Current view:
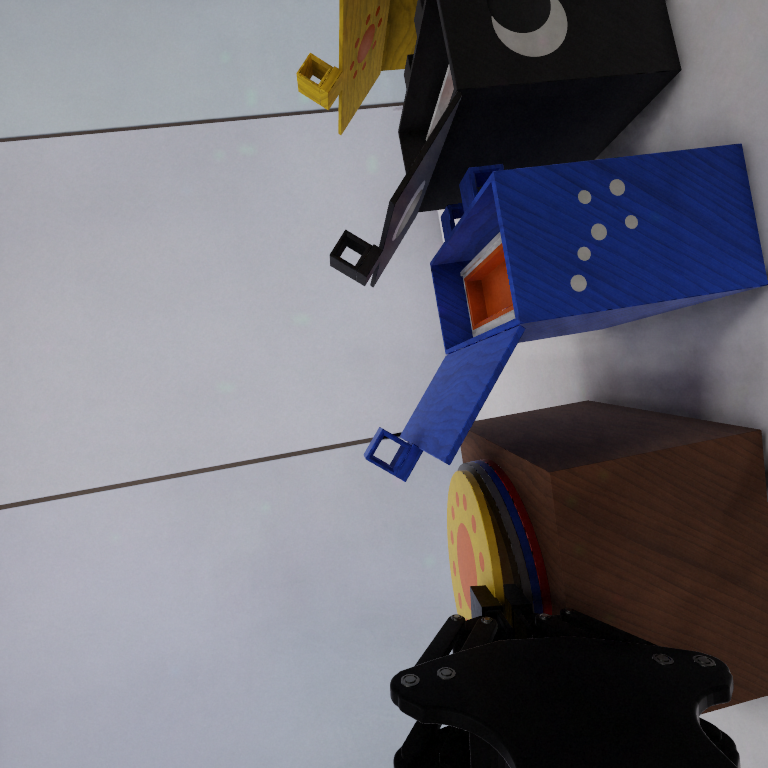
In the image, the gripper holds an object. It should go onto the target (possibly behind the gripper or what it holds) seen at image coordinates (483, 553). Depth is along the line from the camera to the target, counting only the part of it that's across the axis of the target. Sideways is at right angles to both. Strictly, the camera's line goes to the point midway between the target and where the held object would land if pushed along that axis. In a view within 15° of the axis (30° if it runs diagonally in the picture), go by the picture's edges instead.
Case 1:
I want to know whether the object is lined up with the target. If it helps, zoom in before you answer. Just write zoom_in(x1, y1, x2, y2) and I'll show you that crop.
zoom_in(270, 318, 720, 768)
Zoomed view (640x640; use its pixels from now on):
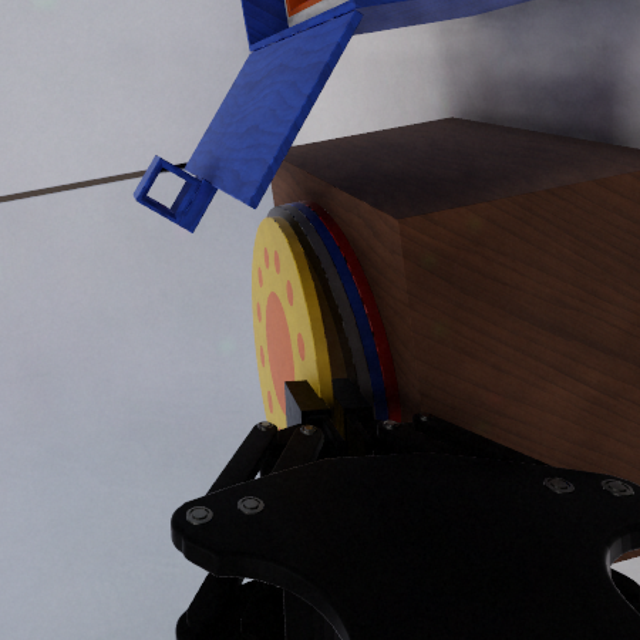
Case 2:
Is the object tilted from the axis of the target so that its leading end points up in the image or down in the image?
down
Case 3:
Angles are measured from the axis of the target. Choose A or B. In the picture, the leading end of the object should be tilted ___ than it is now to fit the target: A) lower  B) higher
B
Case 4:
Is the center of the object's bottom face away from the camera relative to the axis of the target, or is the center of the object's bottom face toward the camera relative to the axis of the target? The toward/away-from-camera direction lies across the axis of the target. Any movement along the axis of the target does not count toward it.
toward
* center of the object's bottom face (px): x=290, y=351
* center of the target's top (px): x=304, y=334
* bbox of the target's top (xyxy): [262, 206, 364, 483]
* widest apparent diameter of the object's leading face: 296 px
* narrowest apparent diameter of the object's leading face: 63 px
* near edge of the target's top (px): x=343, y=324
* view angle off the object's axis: 77°
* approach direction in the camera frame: [0.98, -0.16, 0.12]
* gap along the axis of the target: 7 mm
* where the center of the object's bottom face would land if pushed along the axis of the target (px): x=311, y=346
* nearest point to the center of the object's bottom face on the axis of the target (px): x=283, y=339
